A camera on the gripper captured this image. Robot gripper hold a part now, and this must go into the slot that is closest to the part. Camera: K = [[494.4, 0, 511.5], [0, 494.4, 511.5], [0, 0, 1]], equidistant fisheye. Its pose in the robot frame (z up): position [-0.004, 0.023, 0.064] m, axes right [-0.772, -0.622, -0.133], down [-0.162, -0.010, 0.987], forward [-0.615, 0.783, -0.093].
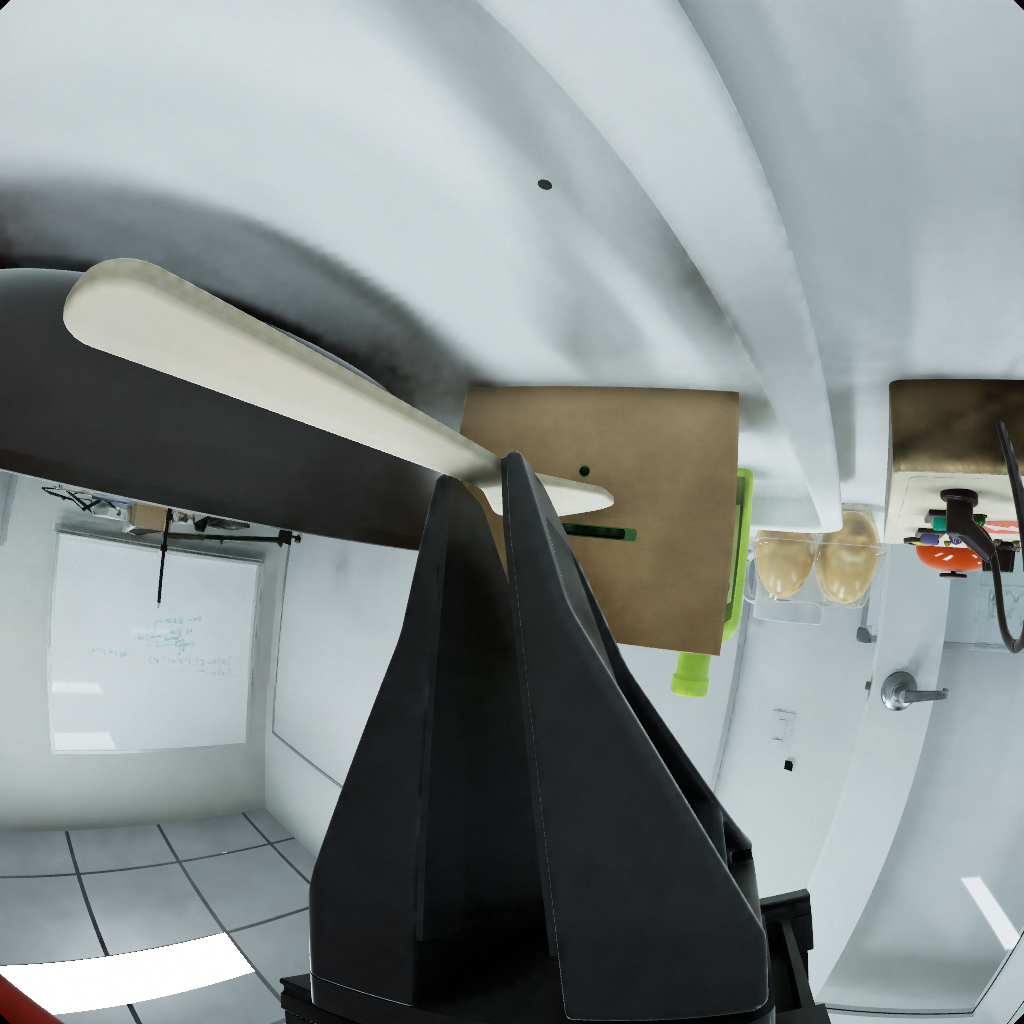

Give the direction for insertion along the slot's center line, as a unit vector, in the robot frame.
[-0.86, 0.51, 0.00]
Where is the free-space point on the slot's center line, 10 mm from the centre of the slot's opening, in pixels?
(570, 526)
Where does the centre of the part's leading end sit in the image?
(569, 511)
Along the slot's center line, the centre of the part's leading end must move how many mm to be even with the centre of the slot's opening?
Unclear from nearly end-on: about 9 to 25 mm. A side view would help.
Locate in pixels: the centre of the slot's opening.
(578, 530)
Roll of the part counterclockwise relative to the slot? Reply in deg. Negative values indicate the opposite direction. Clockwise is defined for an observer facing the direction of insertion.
13
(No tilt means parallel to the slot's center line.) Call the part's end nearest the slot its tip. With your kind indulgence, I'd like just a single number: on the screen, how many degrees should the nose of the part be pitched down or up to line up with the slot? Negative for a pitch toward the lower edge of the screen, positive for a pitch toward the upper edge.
-2°
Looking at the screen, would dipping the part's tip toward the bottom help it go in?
Yes
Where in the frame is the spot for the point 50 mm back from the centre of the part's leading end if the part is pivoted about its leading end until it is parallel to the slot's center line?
(506, 475)
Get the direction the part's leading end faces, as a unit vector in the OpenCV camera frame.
[0.34, 0.11, 0.93]
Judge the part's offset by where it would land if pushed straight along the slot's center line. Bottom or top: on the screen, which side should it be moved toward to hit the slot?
bottom
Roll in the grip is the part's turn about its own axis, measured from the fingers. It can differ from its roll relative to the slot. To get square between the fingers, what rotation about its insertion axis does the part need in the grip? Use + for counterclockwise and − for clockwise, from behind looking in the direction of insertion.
7°
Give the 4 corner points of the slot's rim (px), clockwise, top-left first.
(534, 521), (625, 529), (624, 539), (533, 530)
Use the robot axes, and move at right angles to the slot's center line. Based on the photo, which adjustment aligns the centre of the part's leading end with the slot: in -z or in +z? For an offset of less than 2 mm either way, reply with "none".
+z
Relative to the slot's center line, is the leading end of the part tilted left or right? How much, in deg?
0°
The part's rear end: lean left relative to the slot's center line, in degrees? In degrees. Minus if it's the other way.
0
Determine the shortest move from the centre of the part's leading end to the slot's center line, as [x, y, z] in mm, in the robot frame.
[-0.1, -0.2, 4.2]
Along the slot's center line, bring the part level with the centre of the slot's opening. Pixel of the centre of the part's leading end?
(579, 516)
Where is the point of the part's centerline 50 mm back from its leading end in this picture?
(507, 482)
